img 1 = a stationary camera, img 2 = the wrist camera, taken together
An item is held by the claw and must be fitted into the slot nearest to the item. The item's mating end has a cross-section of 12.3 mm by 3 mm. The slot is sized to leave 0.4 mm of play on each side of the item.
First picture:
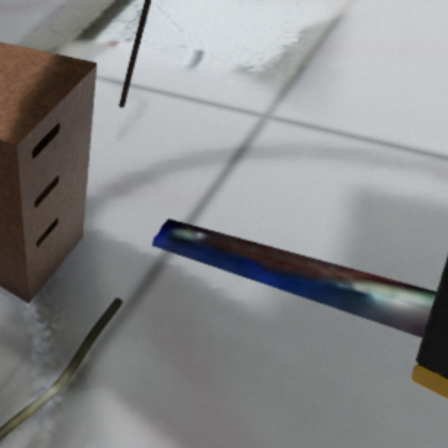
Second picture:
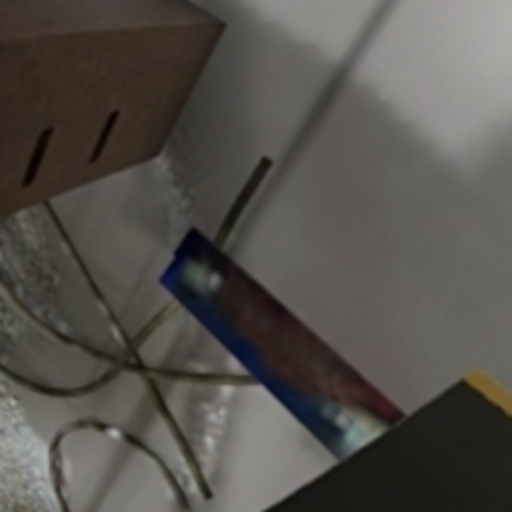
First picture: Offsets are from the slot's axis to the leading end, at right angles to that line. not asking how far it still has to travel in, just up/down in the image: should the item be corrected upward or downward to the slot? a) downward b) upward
a

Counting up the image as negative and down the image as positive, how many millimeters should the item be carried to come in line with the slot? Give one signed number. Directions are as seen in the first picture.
+2.0 mm

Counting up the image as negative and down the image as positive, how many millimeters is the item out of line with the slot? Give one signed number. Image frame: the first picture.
-2.0 mm

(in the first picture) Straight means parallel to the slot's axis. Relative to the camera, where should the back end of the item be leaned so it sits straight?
Away from the camera

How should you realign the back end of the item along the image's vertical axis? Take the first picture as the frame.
Tilt it down

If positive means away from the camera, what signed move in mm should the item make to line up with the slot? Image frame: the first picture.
-1.2 mm

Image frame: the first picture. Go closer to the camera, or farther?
Closer.
